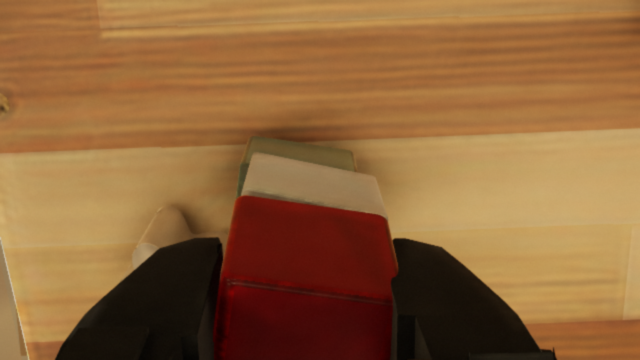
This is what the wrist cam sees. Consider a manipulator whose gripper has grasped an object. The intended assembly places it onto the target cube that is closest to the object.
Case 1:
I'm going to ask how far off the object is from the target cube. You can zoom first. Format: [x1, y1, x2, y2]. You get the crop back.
[170, 70, 460, 360]
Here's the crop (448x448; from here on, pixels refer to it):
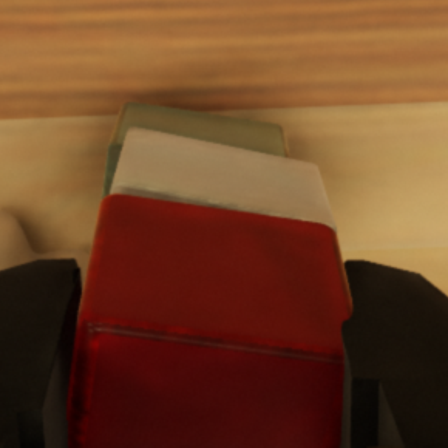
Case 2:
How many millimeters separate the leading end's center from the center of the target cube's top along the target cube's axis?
4.3 mm
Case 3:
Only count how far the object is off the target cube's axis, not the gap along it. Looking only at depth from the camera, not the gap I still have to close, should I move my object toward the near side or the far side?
Toward the far side.
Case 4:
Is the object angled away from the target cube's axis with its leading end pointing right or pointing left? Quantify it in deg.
0°
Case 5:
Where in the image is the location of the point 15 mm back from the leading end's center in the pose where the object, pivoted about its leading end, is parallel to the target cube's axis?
(200, 362)
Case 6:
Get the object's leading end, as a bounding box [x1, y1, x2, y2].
[77, 187, 336, 414]
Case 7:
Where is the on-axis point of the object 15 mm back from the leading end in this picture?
(200, 377)
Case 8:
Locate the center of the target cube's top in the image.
(203, 306)
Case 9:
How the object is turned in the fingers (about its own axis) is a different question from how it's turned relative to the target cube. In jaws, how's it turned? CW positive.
+10°
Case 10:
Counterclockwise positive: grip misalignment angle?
-10°
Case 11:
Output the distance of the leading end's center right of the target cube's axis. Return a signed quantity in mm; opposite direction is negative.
-0.1
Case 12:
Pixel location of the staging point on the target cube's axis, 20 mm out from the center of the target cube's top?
(200, 379)
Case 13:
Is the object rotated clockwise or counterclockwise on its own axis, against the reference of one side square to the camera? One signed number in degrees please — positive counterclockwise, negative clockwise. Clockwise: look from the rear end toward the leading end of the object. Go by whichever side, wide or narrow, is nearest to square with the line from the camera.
-8
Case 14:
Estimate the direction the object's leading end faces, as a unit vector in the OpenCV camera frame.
[-0.01, -0.43, 0.90]
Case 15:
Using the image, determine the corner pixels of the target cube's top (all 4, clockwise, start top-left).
(109, 180), (341, 226), (289, 422), (70, 382)
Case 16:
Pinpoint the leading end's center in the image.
(202, 307)
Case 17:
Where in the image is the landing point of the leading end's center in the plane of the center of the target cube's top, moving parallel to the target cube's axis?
(202, 293)
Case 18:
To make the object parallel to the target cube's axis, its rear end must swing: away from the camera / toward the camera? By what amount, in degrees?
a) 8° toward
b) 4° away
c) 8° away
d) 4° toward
a
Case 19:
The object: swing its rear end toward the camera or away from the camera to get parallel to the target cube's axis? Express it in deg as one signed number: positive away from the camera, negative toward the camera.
-8
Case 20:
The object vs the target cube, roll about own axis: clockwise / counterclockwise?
Counterclockwise
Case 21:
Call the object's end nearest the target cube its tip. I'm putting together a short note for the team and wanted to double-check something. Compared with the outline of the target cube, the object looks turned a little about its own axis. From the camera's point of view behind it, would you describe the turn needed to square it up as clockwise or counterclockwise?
Clockwise
